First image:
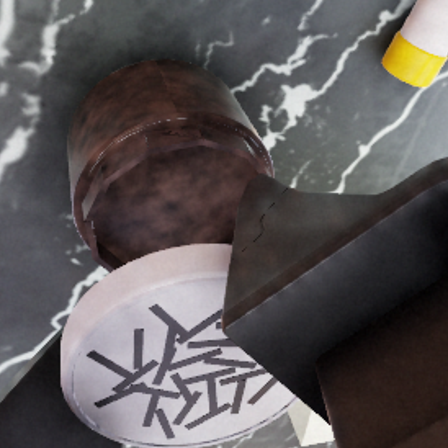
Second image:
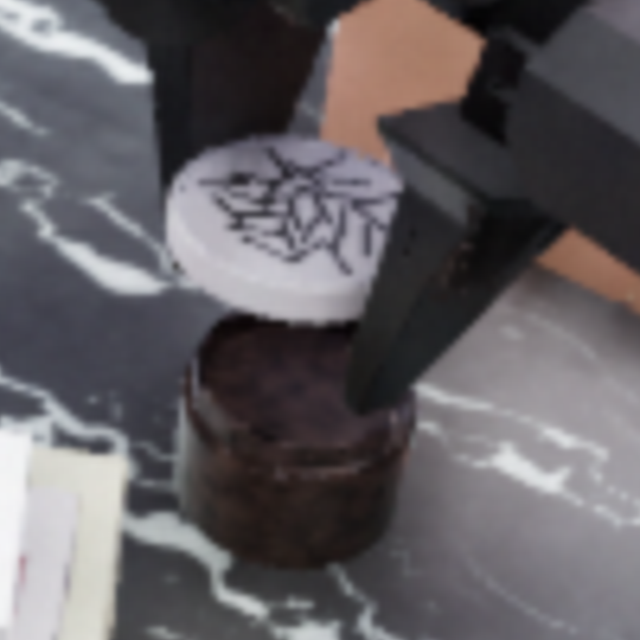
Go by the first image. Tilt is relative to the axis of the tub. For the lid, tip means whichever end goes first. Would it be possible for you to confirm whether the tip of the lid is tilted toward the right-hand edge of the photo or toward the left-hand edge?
It is tilted toward the right-hand edge.
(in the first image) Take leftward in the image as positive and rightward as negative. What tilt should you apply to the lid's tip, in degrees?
4°
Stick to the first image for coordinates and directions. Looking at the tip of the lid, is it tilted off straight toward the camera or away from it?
Away
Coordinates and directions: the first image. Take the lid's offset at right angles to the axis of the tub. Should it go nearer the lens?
Yes
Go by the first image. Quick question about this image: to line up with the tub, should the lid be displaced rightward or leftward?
It should be displaced rightward.
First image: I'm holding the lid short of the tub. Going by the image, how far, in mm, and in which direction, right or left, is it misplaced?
5.3 mm, left
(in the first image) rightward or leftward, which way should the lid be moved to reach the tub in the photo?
rightward
